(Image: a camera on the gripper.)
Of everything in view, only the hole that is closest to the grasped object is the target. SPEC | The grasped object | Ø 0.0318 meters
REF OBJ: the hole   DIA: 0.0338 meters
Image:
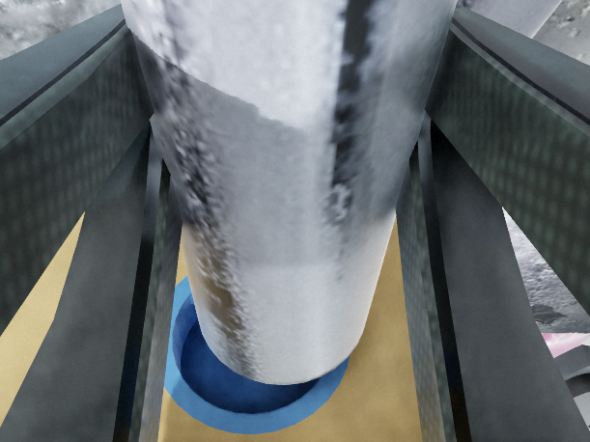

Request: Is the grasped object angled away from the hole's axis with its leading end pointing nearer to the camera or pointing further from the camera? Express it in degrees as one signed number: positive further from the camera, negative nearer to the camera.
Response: 0

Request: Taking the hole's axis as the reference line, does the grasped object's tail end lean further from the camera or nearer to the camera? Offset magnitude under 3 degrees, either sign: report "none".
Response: none
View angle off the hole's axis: 25 degrees
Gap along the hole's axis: 14.5 mm
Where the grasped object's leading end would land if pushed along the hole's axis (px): [281, 335]

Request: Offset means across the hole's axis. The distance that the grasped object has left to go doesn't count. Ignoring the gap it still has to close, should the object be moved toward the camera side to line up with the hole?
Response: No
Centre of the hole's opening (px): [253, 332]
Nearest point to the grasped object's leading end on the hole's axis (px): [250, 299]
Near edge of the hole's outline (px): [254, 413]

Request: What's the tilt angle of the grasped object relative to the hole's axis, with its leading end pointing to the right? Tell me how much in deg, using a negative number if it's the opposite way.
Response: 0

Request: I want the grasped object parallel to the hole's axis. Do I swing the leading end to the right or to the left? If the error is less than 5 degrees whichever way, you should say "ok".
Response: ok
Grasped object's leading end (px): [282, 303]
